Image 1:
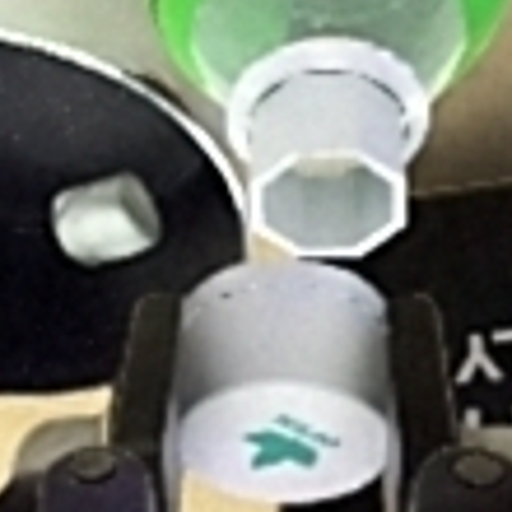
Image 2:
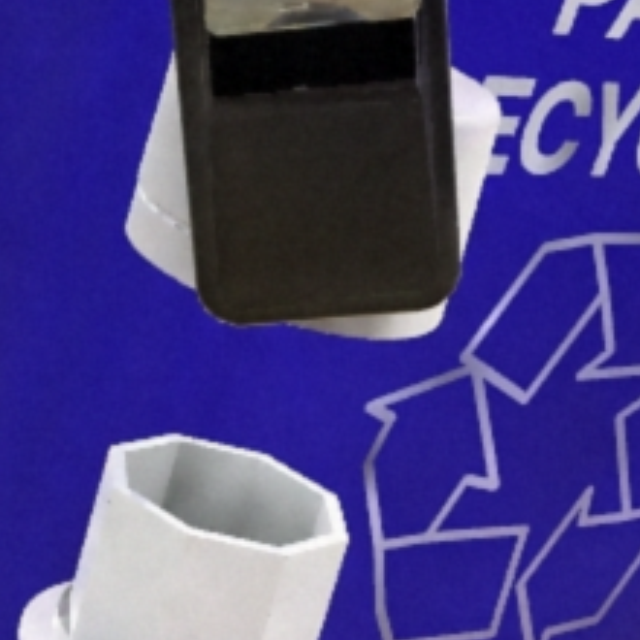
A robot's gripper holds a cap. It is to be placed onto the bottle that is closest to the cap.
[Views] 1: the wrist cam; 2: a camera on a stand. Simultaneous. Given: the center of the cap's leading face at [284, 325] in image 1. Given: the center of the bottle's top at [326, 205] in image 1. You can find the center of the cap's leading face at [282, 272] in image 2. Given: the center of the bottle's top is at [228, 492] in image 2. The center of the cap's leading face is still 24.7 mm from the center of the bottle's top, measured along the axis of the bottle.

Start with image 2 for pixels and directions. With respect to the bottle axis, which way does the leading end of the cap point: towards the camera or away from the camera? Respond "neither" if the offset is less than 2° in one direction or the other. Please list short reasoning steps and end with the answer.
If it were straight, the cap would be seen about 73° from end-on
It's seen about 73° from end-on
Its tail end leans 73 - 73 = 0°
Answer: neither
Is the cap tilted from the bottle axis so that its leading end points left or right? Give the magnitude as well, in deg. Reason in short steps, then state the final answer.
Leading end at [282, 272]
10 mm back along its center line: [312, 170]
If it were straight, that would be at [311, 170]
The difference has a component of 1.0 px right
At about 11.14 px/mm, that's 1.0 / 11.14 = 0.1 mm
Its tail end leans asin(0.1 / 10) = 1° that way, so its leading end points left
Answer: 1° left
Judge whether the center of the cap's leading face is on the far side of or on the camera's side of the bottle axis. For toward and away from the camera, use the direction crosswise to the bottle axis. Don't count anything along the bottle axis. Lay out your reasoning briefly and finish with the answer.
Image 2: leading end at [282, 272], bottle at [228, 492]
Image 1: leading end at [284, 325], bottle at [326, 205]
Let g be the gap along the axis, d the offset away from image 2's camera, and s the offset to the right in image 2
s ≈ -0.8 mm
In image 2 it looks 20.5 mm out along the axis: 0.92 g + 0.38 d = 20.5
In image 1 it looks -6.0 mm across the axis (right is positive): 0.99 d - 0.17 s = -6.0
Solving: g = 24.8 mm, d = -6.2 mm
Answer: Camera's side
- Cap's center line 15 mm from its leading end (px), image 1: [284, 413]
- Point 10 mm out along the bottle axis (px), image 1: [327, 255]
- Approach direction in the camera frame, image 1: [0.06, -0.81, 0.59]
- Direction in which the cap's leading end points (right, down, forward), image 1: [0.05, -0.81, 0.58]
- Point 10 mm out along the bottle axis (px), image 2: [255, 398]
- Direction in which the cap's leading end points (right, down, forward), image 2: [-0.25, 0.93, 0.27]
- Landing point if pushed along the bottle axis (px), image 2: [213, 514]
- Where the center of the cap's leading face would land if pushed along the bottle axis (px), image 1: [287, 198]
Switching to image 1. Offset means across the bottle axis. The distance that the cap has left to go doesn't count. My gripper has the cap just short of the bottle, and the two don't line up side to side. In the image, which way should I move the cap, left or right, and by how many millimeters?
Right, 6.0 mm
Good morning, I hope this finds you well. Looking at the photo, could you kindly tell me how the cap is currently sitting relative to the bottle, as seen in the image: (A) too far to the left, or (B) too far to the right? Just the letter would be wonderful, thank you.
A
